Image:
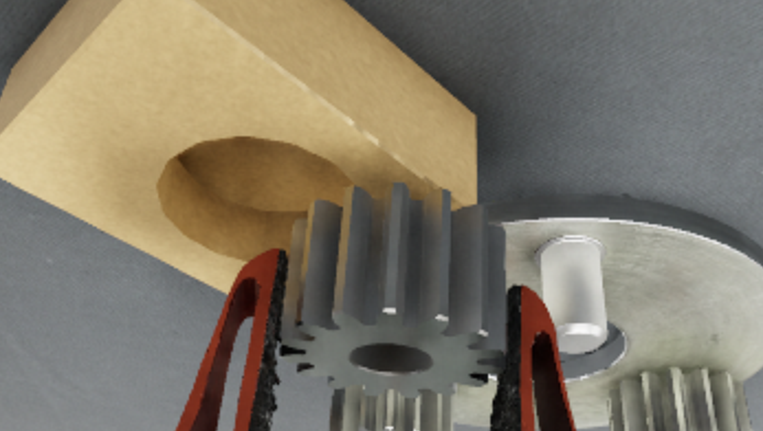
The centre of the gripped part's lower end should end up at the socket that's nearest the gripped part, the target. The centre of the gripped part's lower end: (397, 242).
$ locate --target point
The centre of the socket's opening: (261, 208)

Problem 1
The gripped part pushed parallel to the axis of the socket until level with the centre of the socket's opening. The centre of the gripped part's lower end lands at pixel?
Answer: (399, 213)
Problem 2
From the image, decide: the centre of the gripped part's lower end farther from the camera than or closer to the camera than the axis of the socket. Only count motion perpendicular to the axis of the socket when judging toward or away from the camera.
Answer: Closer
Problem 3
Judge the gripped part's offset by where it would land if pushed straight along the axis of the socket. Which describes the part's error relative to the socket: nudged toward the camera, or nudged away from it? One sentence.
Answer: It's nudged toward the camera.
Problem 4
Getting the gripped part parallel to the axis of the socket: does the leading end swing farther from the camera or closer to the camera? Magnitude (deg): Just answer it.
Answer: Farther, 4°
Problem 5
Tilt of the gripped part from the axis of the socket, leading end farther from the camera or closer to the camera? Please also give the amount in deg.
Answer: Closer, 4°
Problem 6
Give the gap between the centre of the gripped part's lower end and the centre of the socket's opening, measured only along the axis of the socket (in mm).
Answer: 7.0 mm
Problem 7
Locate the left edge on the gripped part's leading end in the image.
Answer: (291, 231)
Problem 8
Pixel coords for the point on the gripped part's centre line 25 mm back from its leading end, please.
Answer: (390, 358)
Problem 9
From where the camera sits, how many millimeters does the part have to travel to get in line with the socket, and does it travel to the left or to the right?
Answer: 28.3 mm, to the left
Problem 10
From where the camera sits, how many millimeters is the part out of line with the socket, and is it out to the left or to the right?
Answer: 28.3 mm, to the right
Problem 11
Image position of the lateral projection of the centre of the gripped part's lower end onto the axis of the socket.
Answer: (256, 236)
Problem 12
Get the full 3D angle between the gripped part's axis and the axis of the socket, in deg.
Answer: 4°
